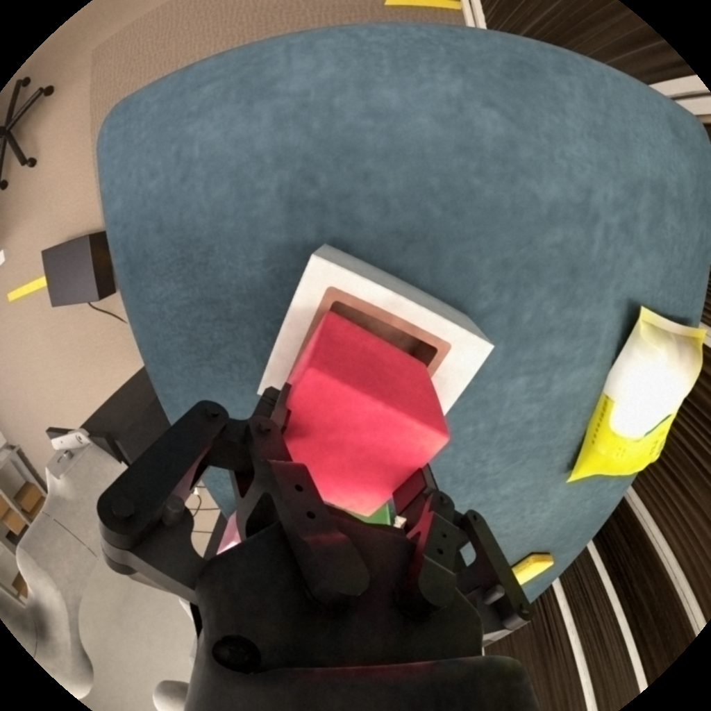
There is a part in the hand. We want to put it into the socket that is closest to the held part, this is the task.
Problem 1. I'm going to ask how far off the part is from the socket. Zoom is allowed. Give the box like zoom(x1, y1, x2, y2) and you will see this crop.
zoom(230, 230, 480, 480)
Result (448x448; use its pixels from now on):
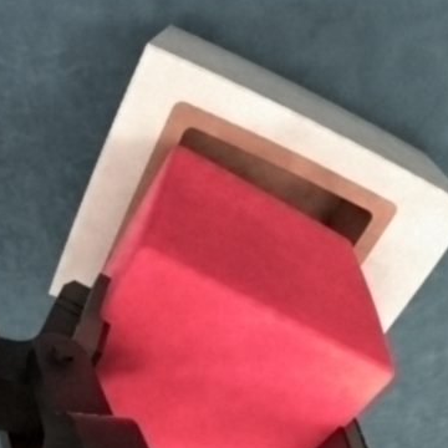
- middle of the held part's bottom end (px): (216, 268)
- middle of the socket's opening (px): (238, 254)
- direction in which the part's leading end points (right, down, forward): [0.03, -0.45, 0.89]
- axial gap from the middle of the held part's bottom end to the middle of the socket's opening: 2 mm
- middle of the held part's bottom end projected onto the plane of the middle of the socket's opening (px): (216, 265)

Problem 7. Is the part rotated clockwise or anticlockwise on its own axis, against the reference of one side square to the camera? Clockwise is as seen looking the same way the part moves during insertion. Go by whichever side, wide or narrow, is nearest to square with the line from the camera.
clockwise

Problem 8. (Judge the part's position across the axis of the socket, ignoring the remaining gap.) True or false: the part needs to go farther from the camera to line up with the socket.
False

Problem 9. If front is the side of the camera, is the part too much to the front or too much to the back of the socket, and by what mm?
Too much to the back, 5 mm.

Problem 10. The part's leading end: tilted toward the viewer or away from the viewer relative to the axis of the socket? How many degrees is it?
0.6 deg toward

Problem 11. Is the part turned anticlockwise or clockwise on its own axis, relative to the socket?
clockwise
